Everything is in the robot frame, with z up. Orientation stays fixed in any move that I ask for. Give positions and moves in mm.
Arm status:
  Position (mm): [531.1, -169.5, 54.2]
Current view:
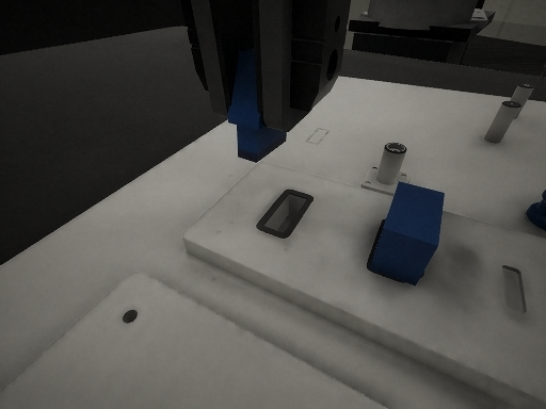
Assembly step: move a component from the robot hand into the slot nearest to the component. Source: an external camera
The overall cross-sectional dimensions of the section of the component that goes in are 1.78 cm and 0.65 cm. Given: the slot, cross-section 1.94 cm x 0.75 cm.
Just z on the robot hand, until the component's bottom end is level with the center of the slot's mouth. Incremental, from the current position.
[0.0, 0.0, -21.4]
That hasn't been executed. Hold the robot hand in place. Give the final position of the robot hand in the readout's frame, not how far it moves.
[531.1, -169.5, 54.2]
